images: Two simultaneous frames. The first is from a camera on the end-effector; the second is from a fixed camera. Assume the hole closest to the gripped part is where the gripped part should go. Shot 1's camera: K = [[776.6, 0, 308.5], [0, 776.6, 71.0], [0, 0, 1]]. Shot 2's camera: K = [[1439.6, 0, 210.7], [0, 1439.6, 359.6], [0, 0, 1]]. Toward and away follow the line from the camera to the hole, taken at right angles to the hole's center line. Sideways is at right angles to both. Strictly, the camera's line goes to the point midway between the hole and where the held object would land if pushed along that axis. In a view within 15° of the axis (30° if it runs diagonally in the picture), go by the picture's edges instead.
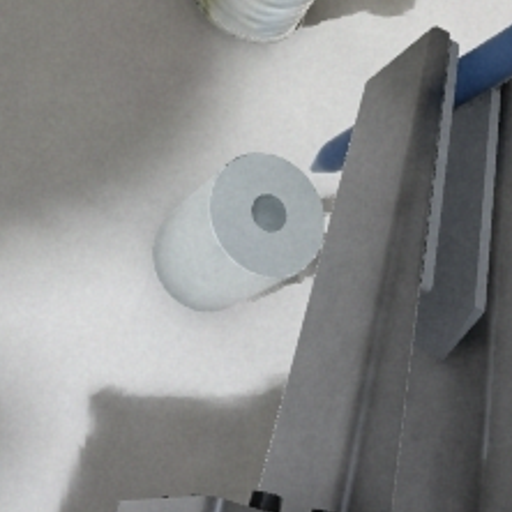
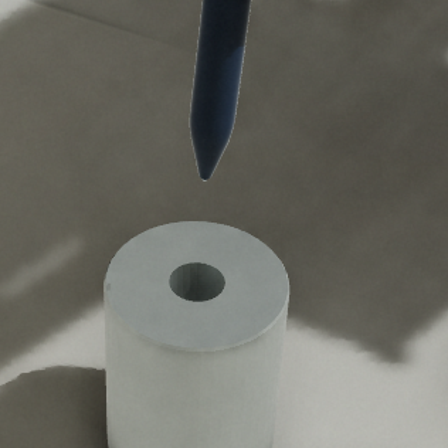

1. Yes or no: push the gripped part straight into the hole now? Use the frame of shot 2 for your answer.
No. Tilt the gripped part's tail end 3.7° left and 3.3° towards the camera, pivoting on its leading end. Shift the gripped part 3 mm away from the camera. Then guide it straight in.
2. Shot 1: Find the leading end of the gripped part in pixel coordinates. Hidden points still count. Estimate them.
(311, 170)
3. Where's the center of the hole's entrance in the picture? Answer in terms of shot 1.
(269, 212)
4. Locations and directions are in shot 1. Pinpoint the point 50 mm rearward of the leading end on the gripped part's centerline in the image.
(419, 106)
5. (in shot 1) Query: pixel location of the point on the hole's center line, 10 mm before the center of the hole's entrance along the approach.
(285, 202)
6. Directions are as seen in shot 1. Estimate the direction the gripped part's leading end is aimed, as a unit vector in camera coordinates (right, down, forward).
[-0.45, 0.37, 0.82]
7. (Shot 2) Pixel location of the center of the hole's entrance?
(197, 281)
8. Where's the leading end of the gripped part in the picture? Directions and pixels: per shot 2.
(204, 181)
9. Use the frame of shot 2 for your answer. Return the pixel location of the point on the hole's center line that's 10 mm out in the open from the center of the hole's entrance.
(198, 245)
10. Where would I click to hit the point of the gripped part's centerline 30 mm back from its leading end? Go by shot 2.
(222, 40)
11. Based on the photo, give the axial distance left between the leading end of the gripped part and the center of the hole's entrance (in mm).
29 mm
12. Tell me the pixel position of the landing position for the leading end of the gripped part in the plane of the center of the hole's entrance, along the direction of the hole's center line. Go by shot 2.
(199, 292)
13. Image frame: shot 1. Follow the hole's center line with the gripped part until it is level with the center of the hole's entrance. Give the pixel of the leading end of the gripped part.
(263, 203)
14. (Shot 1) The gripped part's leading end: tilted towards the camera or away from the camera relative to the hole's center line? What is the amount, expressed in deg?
away, 4.3°
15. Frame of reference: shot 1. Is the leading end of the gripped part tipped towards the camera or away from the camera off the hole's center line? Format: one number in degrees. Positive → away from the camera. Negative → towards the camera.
+4.3
